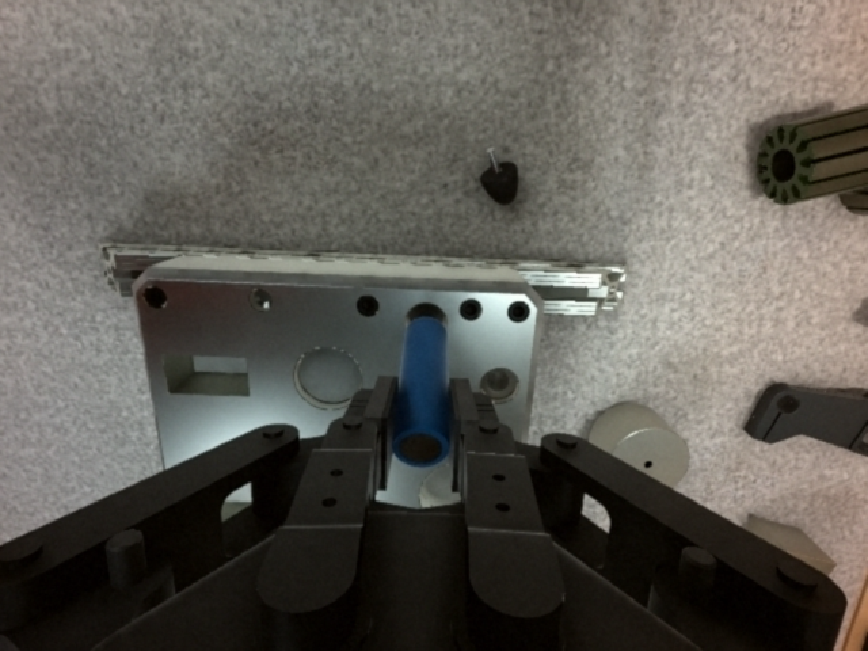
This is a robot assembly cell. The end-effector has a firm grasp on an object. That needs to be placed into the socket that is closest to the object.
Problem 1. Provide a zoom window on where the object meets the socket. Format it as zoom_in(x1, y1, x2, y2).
zoom_in(340, 260, 520, 440)
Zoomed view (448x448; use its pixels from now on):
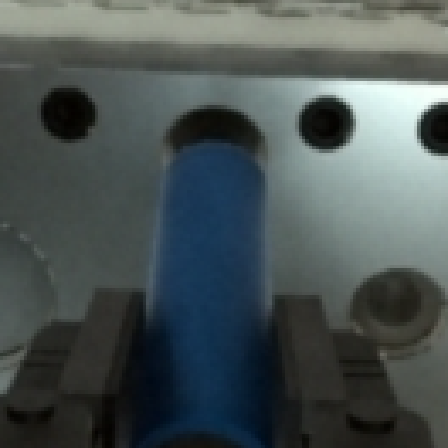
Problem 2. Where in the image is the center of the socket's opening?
[214, 157]
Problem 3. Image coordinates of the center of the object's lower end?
[214, 184]
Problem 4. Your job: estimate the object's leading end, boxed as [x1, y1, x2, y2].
[161, 139, 266, 226]
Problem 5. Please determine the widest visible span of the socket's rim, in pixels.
104 px
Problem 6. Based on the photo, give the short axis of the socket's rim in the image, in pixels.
99 px
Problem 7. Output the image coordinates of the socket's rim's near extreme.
[215, 107]
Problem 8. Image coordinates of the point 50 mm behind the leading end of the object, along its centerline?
[204, 393]
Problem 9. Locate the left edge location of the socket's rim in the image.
[161, 156]
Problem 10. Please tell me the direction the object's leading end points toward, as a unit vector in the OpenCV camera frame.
[0.01, -0.55, 0.84]
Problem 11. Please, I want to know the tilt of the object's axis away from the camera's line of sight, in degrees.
34°
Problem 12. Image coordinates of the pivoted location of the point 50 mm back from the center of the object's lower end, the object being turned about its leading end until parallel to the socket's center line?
[211, 313]
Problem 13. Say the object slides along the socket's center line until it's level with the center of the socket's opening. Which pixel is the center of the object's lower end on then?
[214, 168]
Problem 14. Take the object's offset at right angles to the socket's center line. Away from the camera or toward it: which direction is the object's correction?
Toward the camera.
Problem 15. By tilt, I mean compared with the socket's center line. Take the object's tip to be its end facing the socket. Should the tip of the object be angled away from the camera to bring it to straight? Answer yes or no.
yes
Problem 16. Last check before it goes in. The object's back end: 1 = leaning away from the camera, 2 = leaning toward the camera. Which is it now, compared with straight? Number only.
1
